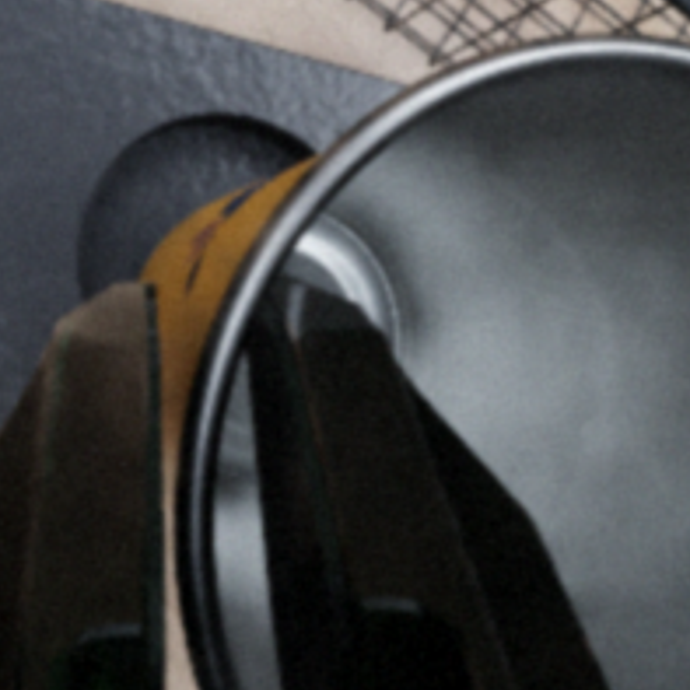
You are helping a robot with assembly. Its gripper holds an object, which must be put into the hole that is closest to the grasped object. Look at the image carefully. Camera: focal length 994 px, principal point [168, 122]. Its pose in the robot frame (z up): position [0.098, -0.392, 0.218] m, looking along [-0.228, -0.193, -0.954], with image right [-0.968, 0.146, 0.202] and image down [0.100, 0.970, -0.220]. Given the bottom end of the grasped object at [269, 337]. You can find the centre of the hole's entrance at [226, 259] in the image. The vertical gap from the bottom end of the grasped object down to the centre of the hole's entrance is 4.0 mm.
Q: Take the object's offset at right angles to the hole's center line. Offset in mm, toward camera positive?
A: -4.4 mm

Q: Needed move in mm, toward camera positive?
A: 4.4 mm

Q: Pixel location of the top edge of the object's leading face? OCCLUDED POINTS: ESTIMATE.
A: [246, 194]

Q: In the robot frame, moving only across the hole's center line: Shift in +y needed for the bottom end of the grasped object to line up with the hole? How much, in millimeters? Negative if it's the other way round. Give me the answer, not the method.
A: -16.9

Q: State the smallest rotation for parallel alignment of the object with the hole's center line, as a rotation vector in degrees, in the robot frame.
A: [8, -1, 0]

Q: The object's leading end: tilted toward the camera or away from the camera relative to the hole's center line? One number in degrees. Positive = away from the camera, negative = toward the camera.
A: 1.6

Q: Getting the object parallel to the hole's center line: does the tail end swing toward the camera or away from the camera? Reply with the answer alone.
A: Away

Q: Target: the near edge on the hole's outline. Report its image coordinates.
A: [78, 284]

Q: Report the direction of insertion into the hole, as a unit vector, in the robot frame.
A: [0.00, 0.00, -1.00]

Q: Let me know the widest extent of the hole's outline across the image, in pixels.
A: 304

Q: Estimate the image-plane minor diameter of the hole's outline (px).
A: 288

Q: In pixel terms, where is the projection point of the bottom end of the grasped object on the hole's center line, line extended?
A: [231, 257]

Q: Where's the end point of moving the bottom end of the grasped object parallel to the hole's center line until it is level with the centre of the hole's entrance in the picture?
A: [263, 338]

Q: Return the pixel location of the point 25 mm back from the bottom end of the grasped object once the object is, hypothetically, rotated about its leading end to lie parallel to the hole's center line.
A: [311, 336]

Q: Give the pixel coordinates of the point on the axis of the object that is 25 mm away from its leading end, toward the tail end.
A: [311, 356]
